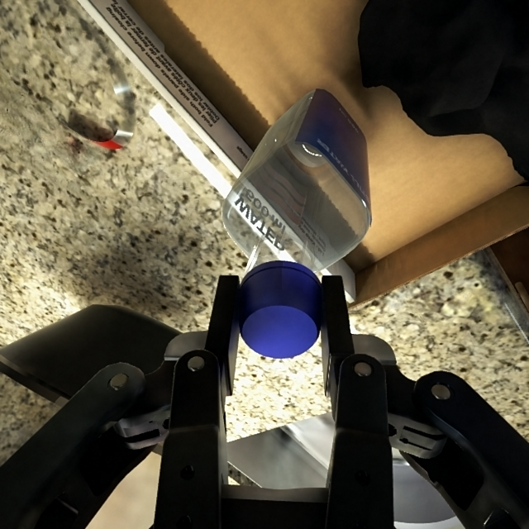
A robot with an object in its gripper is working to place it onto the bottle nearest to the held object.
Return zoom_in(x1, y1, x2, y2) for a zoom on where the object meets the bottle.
zoom_in(220, 220, 350, 350)
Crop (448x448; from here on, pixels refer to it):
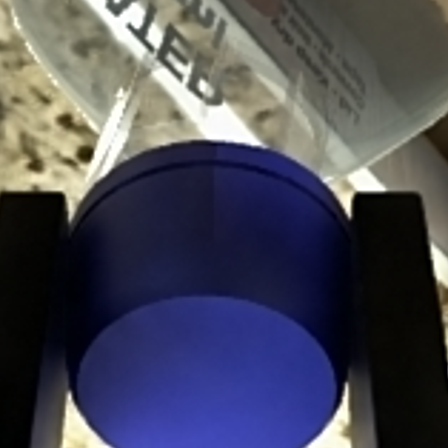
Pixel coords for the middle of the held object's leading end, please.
(209, 251)
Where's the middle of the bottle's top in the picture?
(194, 212)
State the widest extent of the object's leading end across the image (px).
288
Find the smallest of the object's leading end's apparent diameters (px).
221
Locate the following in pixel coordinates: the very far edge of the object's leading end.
(182, 354)
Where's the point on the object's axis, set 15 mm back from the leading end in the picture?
(206, 346)
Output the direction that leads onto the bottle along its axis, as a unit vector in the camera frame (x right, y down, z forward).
[0.19, -0.58, 0.79]
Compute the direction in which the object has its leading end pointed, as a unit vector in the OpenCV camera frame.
[0.06, -0.58, 0.81]
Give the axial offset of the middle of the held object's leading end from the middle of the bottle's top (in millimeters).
4
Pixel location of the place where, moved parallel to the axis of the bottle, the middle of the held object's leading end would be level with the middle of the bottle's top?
(216, 227)
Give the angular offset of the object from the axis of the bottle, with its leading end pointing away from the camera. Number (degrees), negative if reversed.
2
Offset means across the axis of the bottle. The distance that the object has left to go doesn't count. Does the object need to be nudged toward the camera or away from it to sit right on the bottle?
Toward it
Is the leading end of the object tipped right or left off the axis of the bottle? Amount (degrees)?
7° left
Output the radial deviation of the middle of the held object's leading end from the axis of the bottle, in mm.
3
